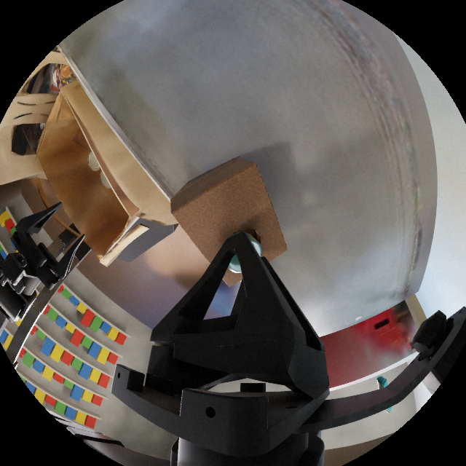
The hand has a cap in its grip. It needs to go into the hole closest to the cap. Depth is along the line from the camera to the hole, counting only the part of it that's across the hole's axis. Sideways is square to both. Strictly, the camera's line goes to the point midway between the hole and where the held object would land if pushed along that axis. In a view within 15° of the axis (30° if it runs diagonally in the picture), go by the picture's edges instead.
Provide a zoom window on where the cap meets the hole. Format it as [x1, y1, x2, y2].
[180, 210, 280, 310]
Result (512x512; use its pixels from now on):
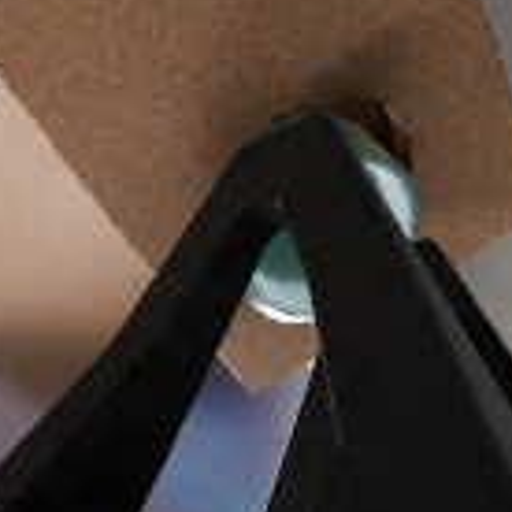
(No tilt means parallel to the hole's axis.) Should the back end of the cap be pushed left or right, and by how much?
Left, 3.8°
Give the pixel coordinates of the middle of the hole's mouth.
[324, 182]
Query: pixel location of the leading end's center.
[298, 201]
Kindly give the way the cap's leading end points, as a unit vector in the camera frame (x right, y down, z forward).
[-0.38, -0.41, 0.83]
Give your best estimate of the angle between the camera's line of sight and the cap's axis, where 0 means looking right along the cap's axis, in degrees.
38.8
